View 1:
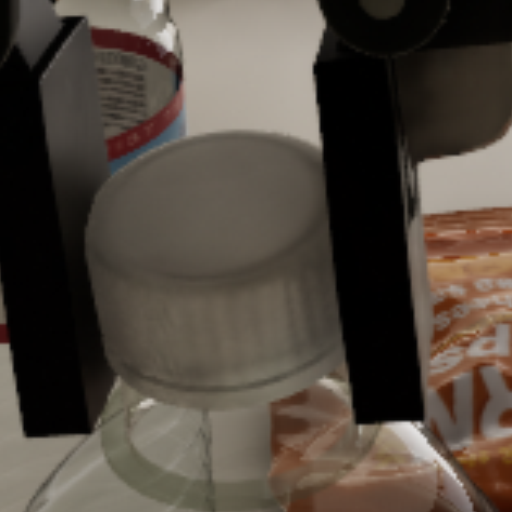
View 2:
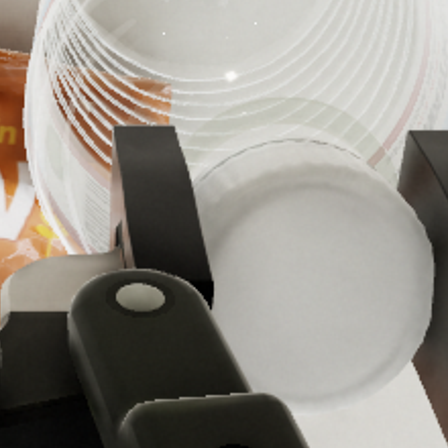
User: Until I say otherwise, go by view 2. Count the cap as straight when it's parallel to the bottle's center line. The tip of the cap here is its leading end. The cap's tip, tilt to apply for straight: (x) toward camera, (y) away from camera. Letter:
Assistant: x
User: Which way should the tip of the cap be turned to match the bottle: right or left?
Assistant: Right
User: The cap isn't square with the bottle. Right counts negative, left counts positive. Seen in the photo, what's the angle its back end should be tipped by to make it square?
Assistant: 5°
